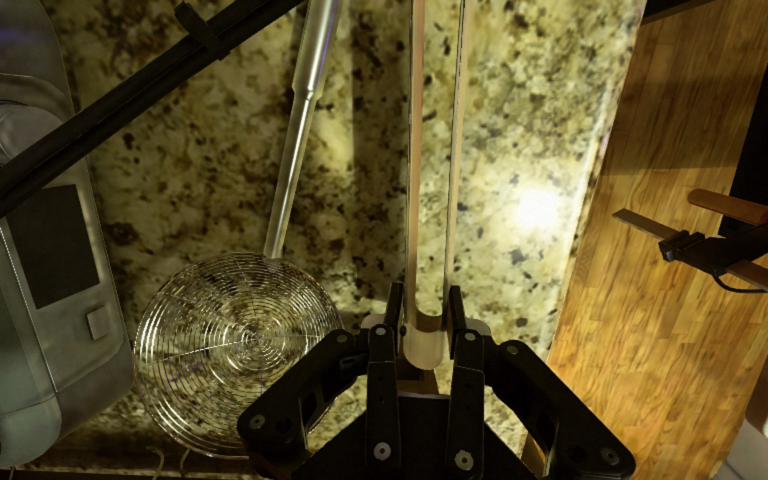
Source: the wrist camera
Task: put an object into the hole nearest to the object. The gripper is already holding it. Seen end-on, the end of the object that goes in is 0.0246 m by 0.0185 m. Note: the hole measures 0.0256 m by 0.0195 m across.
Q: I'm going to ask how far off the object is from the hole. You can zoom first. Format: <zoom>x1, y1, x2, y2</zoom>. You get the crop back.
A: <zoom>310, 230, 520, 440</zoom>
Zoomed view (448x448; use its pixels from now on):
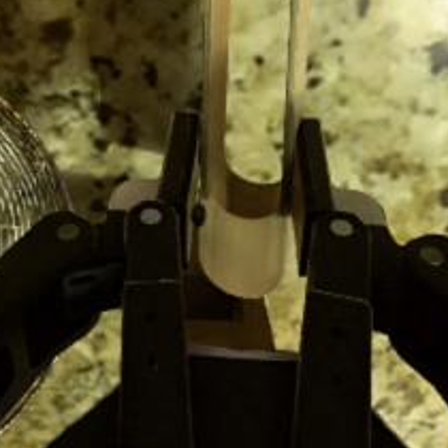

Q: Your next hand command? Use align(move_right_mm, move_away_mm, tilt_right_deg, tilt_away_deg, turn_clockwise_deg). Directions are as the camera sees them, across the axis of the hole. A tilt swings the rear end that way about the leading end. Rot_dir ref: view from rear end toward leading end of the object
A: align(-13.1, 3.9, 4, 0, -20)

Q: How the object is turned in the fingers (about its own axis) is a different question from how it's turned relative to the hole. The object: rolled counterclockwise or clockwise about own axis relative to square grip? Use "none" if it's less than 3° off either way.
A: Clockwise

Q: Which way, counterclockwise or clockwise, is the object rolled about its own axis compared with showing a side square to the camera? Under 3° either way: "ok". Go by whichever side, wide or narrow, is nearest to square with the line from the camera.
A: Clockwise

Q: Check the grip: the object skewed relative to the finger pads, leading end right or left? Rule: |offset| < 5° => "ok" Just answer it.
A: ok

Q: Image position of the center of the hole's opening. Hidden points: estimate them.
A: x=199, y=296

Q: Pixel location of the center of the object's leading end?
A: x=246, y=276

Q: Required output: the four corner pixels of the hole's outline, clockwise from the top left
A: x=157, y=273, x=237, y=276, x=245, y=321, x=158, y=319

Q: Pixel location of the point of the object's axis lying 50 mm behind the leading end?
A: x=253, y=124

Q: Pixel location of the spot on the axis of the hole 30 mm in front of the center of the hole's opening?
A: x=207, y=214

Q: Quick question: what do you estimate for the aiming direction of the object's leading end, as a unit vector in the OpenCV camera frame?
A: [0.00, 0.94, 0.34]

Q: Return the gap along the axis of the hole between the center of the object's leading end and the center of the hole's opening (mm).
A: 13.3 mm

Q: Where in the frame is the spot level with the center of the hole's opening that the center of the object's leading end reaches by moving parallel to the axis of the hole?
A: x=241, y=312

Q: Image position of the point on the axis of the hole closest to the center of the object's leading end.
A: x=203, y=261
